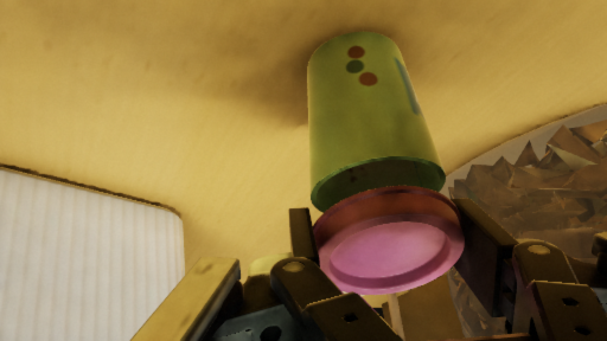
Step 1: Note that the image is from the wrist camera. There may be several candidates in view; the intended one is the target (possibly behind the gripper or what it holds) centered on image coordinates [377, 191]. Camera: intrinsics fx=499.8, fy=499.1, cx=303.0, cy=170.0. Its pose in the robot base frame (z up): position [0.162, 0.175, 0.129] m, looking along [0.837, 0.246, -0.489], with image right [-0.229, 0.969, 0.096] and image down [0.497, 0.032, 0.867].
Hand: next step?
Swing the grasped lid's back end 2.3 degrees left and 12.3 degrees farther from the camera, pivoting on its leading end. Move the grasped lid 0.6 mm right and 3.1 mm closer to the camera. Then slide it straight on.

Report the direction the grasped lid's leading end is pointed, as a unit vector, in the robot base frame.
[0.21, 0.05, -0.98]

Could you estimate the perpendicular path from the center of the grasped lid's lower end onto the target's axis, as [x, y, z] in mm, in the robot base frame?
[-3.1, -0.8, 0.0]

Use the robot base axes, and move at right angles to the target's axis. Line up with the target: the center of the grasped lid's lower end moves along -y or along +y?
-y

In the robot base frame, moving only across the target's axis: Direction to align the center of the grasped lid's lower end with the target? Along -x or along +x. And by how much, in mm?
3.1 mm -x

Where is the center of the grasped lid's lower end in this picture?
[383, 234]

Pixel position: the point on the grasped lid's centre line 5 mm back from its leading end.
[386, 247]

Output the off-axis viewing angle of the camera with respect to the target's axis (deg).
64.4

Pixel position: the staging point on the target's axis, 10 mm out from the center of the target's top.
[382, 219]

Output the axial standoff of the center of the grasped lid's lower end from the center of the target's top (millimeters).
13.9

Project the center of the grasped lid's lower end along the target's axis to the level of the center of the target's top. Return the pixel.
[376, 195]

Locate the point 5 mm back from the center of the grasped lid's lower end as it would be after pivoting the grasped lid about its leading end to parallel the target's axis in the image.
[386, 248]
